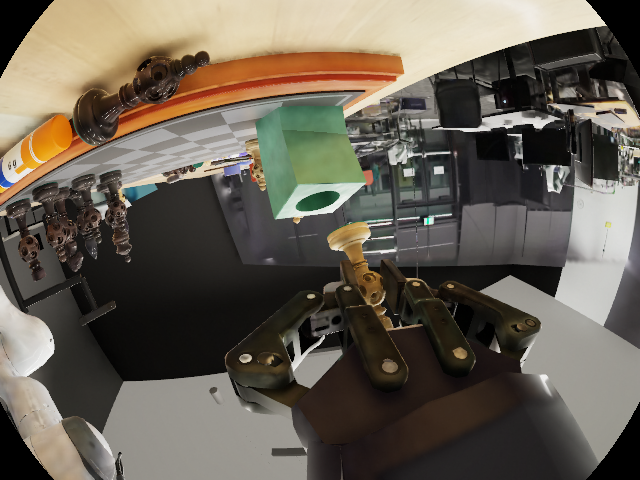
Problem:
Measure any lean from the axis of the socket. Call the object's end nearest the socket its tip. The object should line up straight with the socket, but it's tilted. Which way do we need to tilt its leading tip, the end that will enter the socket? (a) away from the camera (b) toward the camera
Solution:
b
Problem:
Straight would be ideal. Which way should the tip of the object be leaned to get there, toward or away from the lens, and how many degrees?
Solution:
Toward the lens, 3°
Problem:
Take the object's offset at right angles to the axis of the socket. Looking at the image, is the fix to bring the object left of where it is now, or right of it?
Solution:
The fix is to bring it left.
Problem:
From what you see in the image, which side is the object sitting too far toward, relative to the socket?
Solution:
The right
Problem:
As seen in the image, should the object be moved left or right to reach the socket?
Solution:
Left
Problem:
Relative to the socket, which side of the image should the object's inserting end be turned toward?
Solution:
Right
